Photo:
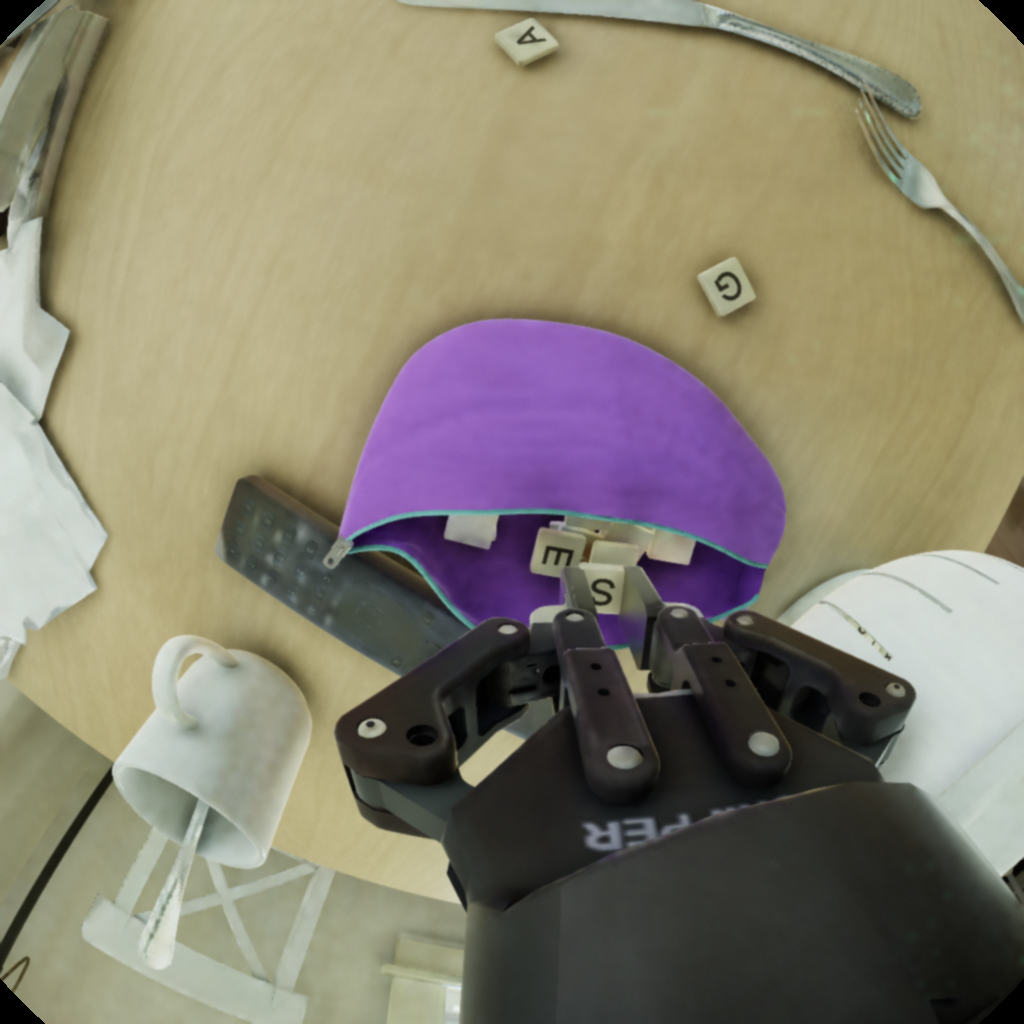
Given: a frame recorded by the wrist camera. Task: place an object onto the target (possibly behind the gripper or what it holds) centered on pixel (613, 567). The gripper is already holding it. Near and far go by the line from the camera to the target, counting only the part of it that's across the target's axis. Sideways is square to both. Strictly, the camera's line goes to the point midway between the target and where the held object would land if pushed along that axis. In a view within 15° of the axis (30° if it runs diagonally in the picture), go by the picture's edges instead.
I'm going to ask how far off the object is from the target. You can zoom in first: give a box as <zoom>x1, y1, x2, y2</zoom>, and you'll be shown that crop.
<zoom>530, 510, 680, 660</zoom>
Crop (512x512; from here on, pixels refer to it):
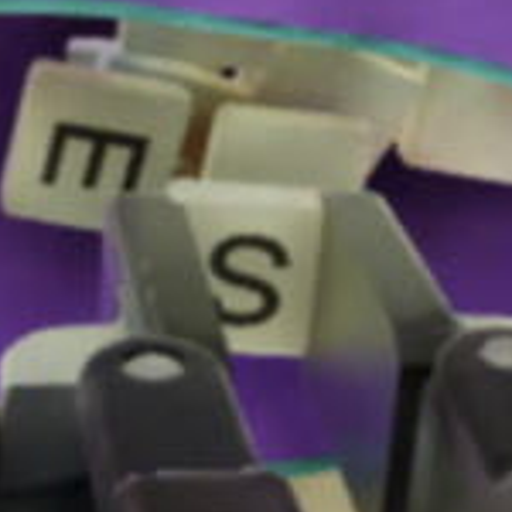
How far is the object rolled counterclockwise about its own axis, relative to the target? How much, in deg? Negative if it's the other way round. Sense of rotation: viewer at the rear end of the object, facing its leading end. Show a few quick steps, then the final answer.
Across its leading end, its midline runs from [153, 252] to [323, 264]
Matched to the target, that would run from [153, 250] to [322, 266]
So it's rolled about 1° counterclockwise
=> +1
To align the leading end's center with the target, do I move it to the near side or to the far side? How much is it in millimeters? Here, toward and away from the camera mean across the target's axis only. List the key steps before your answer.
Leading end at [239, 258], target at [284, 197]
Gap along the axis ≈ 16.6 mm
Pushed straight on, it lands at [217, 185]
Its miss has a component of 34.1 px to the near side
Scale that way ≈ 7.38 px/mm
Offset = 34.1 / 7.38 = 4.6 mm
=> Far side, 4.6 mm
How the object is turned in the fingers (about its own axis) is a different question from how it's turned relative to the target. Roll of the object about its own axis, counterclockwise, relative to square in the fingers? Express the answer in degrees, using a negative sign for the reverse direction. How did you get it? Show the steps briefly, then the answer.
Across its leading end, its midline runs from [153, 252] to [323, 264]
Square in the fingers, that would run from [152, 258] to [324, 257]
So it's rolled about 5° clockwise
=> -5
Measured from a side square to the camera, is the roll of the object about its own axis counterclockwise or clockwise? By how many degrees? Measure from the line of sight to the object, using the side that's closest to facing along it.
Clockwise, 24°
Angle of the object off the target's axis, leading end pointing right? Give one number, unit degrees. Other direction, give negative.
0
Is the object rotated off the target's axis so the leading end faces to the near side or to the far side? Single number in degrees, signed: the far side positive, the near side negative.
0
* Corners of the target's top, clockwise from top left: [222, 117], [379, 133], [342, 273], [191, 259]
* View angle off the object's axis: 33°
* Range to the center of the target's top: 19.2 cm
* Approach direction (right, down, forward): [0.01, -0.38, 0.93]
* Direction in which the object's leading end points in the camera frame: [0.01, -0.38, 0.92]
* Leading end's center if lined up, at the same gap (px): [312, 271]
